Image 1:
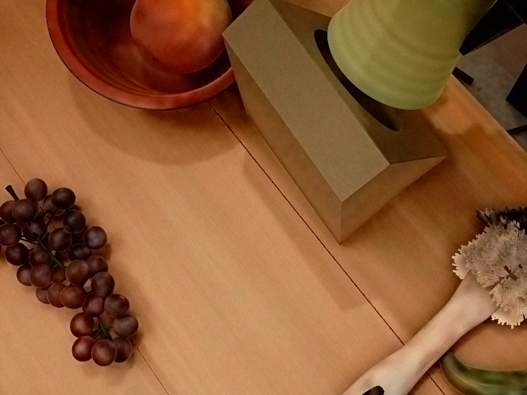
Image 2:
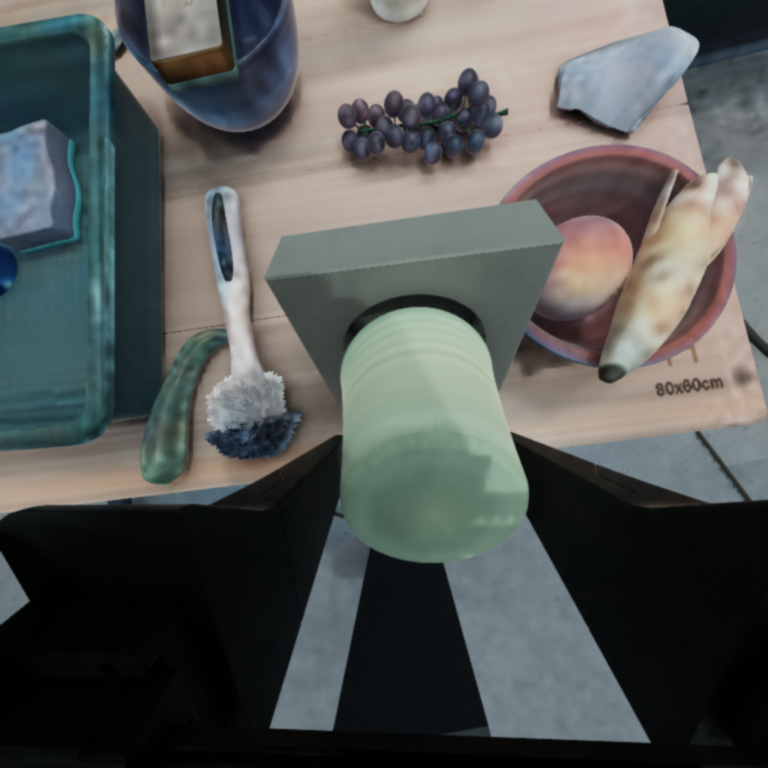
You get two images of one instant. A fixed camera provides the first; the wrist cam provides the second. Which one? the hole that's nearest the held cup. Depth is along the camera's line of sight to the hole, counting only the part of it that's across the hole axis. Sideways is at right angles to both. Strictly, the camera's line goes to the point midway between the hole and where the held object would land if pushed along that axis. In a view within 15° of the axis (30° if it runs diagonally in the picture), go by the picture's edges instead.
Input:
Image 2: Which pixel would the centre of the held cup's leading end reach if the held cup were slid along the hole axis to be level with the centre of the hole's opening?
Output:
(412, 351)
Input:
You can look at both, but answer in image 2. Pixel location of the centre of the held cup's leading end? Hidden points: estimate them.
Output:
(414, 382)
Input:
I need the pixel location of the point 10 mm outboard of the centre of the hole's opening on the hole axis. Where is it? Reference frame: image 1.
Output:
(372, 69)
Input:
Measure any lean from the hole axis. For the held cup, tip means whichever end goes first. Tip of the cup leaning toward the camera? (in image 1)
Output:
No
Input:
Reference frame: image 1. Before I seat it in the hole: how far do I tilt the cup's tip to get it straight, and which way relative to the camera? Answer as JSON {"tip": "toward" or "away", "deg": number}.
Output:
{"tip": "toward", "deg": 27}
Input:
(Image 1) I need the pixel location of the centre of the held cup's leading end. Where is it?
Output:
(386, 56)
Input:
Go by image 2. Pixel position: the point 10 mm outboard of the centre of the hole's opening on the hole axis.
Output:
(413, 366)
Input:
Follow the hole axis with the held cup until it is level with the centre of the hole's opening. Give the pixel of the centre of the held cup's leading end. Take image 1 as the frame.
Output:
(359, 79)
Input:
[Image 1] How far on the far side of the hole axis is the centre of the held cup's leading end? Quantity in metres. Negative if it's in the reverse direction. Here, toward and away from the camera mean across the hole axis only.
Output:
-0.001
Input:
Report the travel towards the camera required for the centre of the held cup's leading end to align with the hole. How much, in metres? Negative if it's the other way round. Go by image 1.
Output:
-0.001
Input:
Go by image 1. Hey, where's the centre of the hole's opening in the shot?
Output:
(359, 79)
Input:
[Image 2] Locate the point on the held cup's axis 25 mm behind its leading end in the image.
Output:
(418, 408)
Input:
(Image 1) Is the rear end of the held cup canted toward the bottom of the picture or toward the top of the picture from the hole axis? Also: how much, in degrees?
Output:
9 degrees up
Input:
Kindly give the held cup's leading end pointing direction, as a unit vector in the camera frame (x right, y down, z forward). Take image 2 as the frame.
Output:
[0.04, -0.47, 0.88]
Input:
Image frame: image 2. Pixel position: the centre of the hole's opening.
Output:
(412, 352)
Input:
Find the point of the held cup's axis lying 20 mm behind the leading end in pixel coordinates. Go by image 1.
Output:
(403, 34)
